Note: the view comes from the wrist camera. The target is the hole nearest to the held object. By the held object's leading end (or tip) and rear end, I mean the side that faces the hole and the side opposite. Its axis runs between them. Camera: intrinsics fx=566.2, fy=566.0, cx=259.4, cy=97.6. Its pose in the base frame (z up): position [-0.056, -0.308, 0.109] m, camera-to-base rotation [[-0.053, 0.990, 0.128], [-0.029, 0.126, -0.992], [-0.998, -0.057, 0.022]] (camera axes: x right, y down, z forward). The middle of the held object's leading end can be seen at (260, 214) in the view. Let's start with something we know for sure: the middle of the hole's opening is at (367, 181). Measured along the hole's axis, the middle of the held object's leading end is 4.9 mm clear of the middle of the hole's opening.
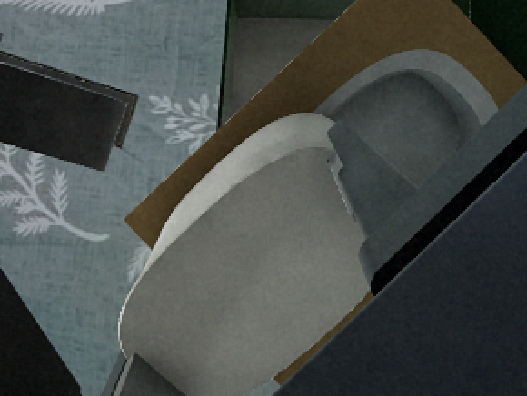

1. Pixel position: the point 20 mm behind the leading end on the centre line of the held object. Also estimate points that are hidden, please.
(258, 241)
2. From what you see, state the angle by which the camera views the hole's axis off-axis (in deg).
14
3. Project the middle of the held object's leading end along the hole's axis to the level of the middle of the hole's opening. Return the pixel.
(260, 210)
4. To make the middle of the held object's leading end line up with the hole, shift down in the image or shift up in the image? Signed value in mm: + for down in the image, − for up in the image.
-9.1
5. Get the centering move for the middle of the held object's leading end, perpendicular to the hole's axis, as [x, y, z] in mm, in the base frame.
[-10.9, -0.9, -31.6]
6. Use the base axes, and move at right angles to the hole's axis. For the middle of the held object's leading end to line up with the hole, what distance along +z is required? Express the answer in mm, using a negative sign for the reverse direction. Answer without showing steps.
-31.6
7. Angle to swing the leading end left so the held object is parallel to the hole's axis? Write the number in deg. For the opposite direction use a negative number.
0
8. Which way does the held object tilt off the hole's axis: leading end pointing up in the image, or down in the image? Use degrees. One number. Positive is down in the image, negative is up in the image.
-6
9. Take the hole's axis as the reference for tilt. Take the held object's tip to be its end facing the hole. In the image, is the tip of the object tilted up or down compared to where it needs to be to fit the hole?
up
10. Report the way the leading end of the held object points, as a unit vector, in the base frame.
[-0.02, -1.00, 0.00]
